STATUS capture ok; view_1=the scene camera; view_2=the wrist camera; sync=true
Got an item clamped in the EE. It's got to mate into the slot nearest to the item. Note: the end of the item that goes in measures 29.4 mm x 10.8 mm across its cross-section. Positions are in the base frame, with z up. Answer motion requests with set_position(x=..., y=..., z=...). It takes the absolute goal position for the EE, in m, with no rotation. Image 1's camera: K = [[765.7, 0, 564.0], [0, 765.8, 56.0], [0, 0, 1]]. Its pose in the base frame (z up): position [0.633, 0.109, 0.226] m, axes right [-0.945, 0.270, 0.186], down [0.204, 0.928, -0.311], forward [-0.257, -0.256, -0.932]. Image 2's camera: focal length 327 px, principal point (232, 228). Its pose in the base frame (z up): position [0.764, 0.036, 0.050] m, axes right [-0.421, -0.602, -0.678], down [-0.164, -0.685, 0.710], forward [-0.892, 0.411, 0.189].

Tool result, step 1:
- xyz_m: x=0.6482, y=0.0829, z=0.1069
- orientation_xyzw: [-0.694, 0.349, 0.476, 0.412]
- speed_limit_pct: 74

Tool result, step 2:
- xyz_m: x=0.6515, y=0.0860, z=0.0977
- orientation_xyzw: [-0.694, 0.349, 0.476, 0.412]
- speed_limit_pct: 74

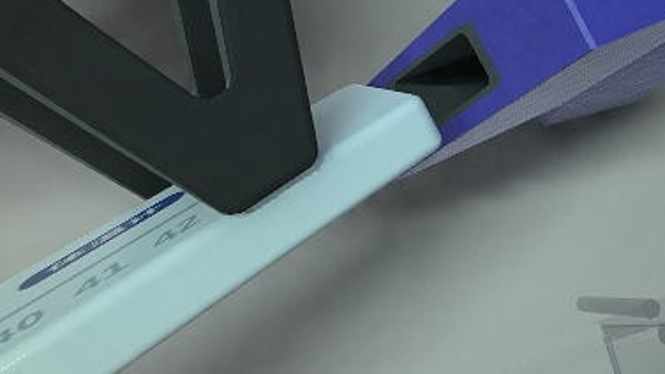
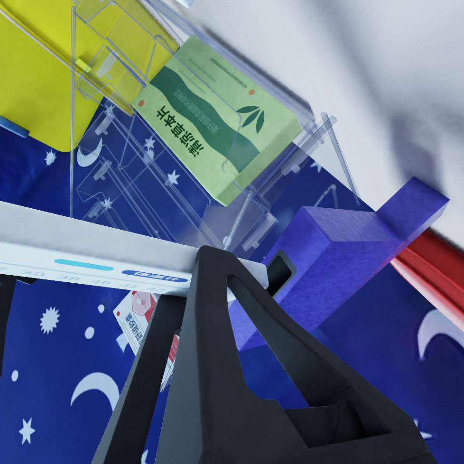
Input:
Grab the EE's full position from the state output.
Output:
x=0.6515, y=0.0860, z=0.0977
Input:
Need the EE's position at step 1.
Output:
x=0.6482, y=0.0829, z=0.1069
